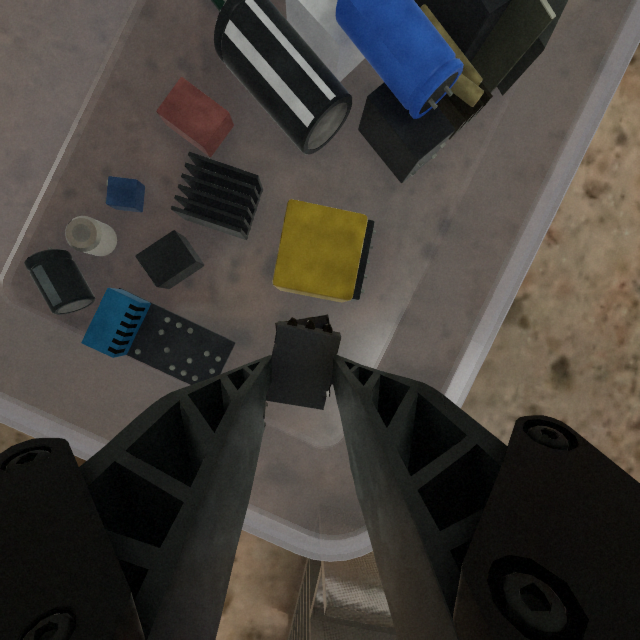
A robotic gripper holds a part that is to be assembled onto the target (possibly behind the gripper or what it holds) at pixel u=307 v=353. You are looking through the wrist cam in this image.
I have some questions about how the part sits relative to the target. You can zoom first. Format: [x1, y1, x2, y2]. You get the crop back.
[250, 280, 390, 420]
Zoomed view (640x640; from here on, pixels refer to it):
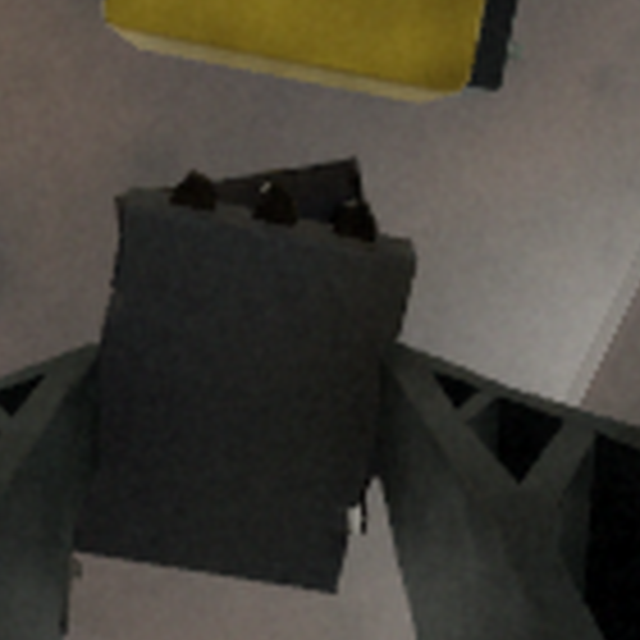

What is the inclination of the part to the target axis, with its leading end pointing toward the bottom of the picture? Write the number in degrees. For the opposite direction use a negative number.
-15.0

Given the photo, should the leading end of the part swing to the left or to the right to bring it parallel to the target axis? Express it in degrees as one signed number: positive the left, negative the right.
-0.7

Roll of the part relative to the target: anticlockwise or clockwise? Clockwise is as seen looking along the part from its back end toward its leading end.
clockwise

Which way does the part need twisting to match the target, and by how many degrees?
Counterclockwise, 20.3°

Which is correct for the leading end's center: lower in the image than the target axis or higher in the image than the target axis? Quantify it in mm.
lower, 1.5 mm

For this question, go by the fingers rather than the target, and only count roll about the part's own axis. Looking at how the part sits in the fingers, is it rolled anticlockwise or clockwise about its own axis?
clockwise

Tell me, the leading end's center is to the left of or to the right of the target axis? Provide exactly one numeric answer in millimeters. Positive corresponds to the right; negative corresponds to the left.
-1.8

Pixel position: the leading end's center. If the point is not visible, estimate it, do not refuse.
[235, 380]

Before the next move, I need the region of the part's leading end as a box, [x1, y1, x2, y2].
[68, 184, 410, 559]

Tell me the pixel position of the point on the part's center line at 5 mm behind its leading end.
[235, 410]

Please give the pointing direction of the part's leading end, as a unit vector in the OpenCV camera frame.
[-0.05, -0.28, 0.96]

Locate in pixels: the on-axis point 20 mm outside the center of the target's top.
[261, 376]

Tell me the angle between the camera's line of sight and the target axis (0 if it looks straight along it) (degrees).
7.5°

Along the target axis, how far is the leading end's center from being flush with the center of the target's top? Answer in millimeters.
Unclear from nearly end-on: roughly 7 to 20 mm. A side view would help.

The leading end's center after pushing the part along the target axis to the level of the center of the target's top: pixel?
[238, 355]

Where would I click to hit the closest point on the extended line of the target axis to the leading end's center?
[261, 358]
